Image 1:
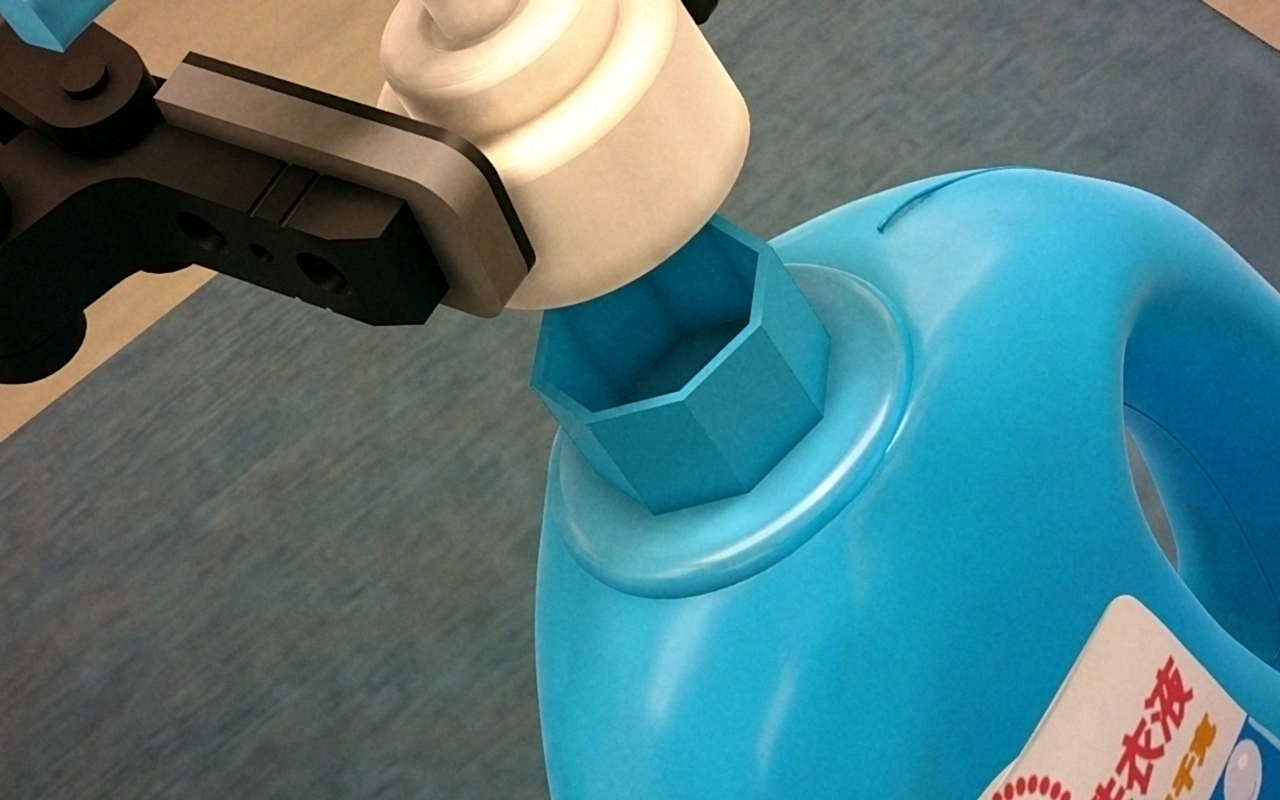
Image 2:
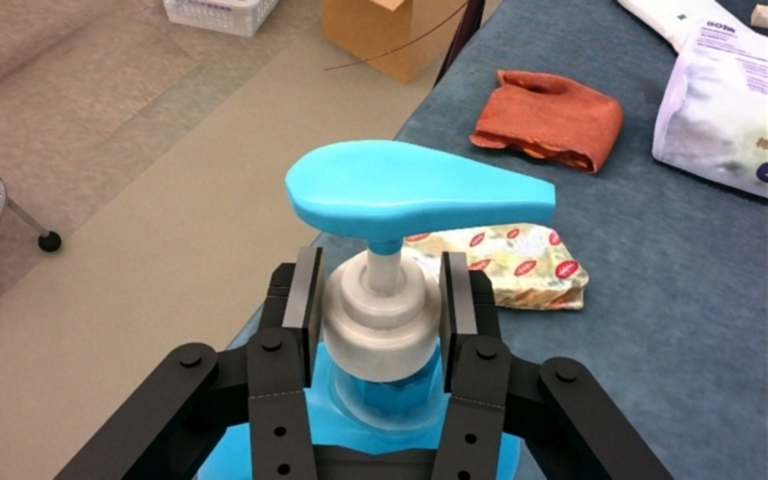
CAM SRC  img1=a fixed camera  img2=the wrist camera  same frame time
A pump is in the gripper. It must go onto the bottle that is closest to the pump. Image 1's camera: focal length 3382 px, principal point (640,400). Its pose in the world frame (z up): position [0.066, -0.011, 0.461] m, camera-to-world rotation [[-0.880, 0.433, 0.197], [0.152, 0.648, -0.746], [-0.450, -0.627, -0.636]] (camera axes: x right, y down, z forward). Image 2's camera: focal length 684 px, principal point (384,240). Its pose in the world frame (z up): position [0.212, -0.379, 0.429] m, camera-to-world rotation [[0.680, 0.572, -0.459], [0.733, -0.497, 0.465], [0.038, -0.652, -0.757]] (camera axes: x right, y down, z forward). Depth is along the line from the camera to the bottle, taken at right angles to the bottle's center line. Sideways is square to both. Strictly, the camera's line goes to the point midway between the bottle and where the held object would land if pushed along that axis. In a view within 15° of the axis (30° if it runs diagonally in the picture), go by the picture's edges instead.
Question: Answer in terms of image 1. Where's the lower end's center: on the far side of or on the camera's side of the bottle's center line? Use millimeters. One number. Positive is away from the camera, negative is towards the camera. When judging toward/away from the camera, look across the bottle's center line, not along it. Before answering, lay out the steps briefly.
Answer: Image 1: lower end at (598,183), bottle at (649,315)
Image 2: lower end at (380,331), bottle at (396,351)
Let g be the gap along the axis, d the offset away from image 1's camera, and s the offset to the right in image 1
s ≈ 3.6 mm
In image 1 it looks 14.5 mm out along the axis: 0.78 g + 0.62 d = 14.5
In image 2 it looks 5.7 mm out along the axis: 0.53 g - 0.75 d + 0.41 s = 5.7
Solving: g = 14.8 mm, d = 4.8 mm
=> 4.8

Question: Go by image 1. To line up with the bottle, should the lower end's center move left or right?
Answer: left

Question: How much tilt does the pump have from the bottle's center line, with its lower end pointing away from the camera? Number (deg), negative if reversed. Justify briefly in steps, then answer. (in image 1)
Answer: If it were straight, the pump would be seen about 54° from end-on
It's seen about 55° from end-on
Its top leans 55 - 54 = 1° away from the camera, so its lower end points towards the camera
=> -1

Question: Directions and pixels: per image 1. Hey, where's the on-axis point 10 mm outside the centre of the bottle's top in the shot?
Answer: (607,254)

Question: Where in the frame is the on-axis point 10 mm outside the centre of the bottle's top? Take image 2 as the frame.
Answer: (397,334)

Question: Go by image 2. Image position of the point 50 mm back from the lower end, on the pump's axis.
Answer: (385,223)

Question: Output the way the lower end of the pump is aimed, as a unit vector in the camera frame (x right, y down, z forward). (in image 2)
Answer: [-0.03, 0.65, 0.76]

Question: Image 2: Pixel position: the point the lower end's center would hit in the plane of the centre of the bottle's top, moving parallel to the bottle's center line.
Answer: (379,356)

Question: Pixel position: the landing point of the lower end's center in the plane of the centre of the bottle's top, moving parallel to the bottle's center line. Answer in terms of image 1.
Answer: (661,274)
